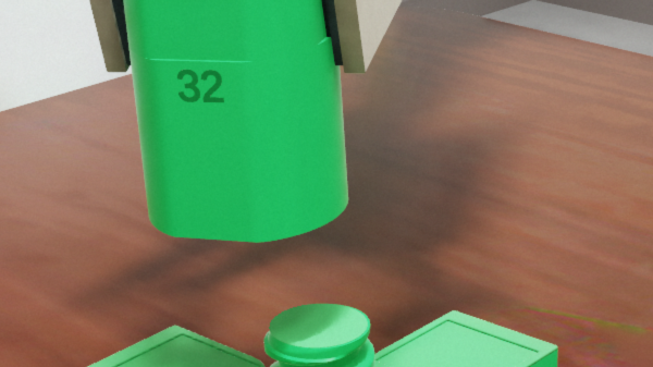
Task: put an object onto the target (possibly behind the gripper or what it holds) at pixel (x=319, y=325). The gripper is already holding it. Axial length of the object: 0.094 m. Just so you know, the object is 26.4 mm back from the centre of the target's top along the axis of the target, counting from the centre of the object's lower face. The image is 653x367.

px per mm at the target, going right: 4.7
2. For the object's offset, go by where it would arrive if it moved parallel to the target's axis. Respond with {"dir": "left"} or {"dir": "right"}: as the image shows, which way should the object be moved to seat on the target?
{"dir": "right"}
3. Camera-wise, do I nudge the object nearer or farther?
nearer
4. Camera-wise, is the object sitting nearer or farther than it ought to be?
farther
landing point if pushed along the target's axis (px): (255, 317)
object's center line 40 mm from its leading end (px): (231, 19)
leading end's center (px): (248, 204)
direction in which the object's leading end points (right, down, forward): [0.08, 0.92, 0.38]
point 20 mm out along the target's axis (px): (315, 239)
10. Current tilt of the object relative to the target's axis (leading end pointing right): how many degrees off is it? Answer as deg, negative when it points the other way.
1
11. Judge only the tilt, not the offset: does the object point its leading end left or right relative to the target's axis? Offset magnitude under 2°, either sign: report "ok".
ok
